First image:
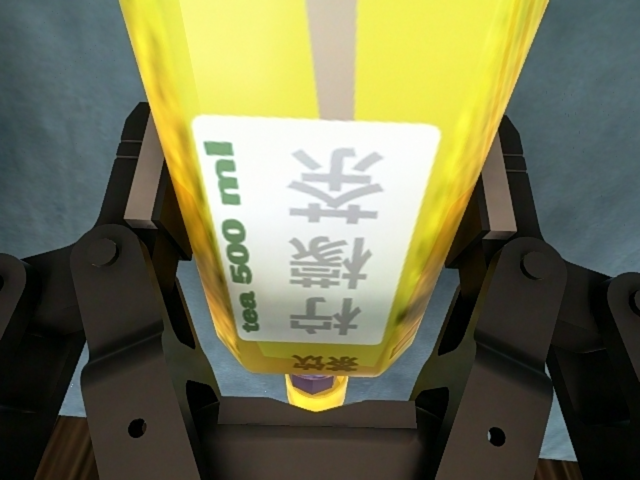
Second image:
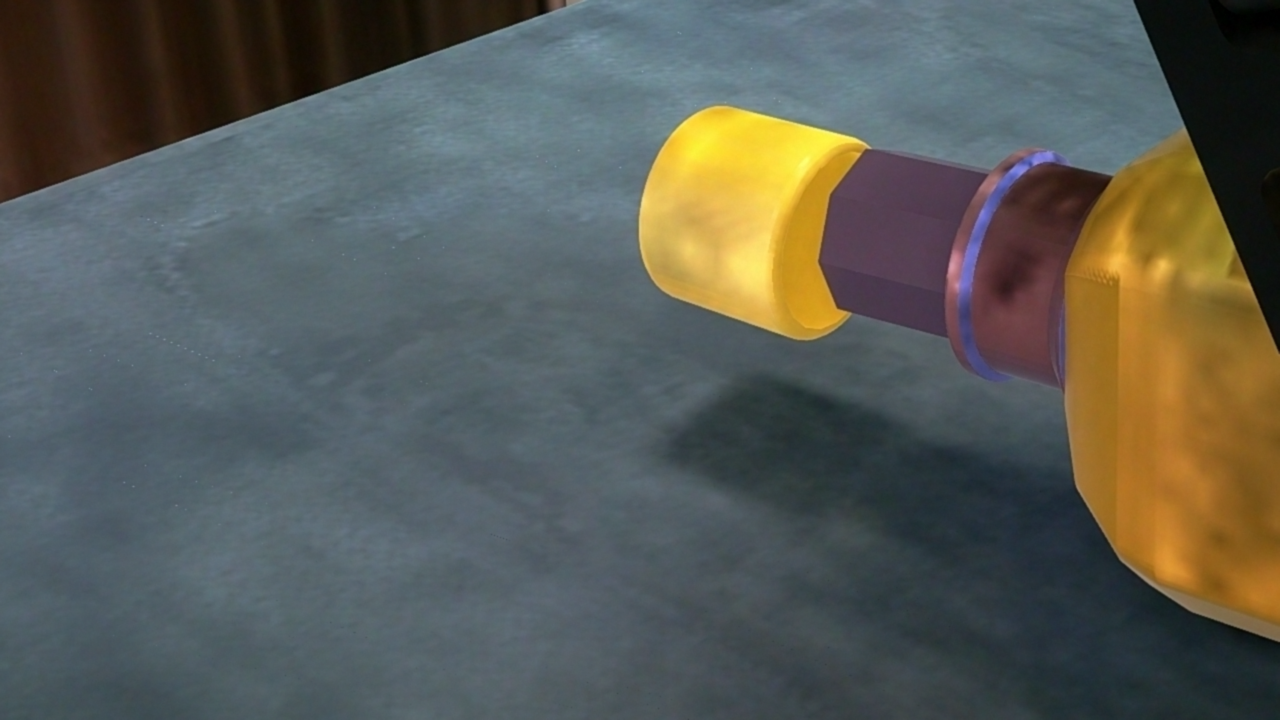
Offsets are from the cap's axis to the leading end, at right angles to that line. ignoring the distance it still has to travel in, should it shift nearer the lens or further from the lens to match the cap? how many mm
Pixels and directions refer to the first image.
further from the lens, 2.4 mm
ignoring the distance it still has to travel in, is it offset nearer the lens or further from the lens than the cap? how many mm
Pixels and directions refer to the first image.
nearer the lens, 2.4 mm
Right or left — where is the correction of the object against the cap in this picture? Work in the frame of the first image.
Right
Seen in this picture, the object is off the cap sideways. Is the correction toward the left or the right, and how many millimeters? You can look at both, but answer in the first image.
Toward the right, 1.8 mm
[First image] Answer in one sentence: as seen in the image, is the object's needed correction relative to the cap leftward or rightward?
Its needed correction is rightward.
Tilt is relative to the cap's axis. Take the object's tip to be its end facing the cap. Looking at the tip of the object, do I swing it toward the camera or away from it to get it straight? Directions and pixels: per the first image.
Toward
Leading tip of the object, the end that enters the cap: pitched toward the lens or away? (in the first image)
Away
